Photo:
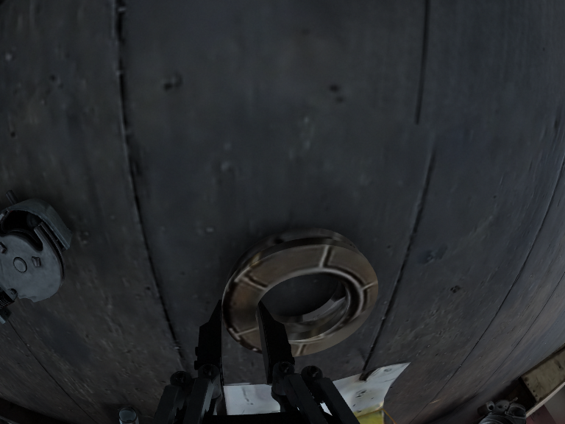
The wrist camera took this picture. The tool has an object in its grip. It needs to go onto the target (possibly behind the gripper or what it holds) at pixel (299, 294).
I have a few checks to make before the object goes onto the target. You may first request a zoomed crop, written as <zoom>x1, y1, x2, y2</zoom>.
<zoom>190, 150, 460, 420</zoom>
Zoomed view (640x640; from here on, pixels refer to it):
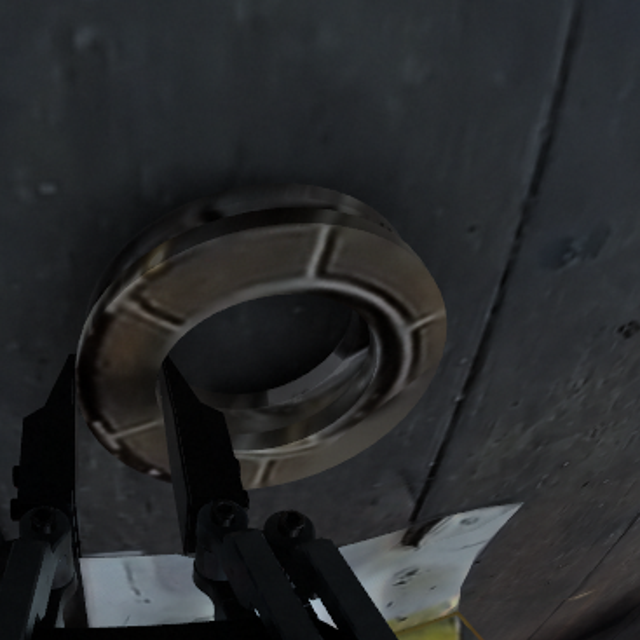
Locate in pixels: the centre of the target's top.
(260, 342)
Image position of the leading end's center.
(264, 363)
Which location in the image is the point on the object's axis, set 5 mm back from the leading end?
(268, 376)
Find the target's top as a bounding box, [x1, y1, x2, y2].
[85, 196, 421, 448]
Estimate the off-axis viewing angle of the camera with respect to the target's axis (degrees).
46.2
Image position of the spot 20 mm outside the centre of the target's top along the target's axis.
(275, 391)
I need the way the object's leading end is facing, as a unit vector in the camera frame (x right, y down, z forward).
[-0.16, -0.46, 0.88]
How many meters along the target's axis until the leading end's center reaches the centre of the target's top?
0.0139 m
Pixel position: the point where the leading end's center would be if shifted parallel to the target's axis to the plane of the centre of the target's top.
(254, 330)
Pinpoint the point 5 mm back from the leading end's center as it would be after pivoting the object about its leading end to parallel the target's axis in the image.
(268, 376)
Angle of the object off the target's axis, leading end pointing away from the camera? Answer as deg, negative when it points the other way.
1.0
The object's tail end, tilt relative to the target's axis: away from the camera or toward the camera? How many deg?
1.0° toward
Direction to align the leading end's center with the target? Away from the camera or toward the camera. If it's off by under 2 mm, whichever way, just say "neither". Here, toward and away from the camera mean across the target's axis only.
away
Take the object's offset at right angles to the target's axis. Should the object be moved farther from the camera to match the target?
Yes
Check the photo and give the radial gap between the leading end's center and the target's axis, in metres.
0.0058
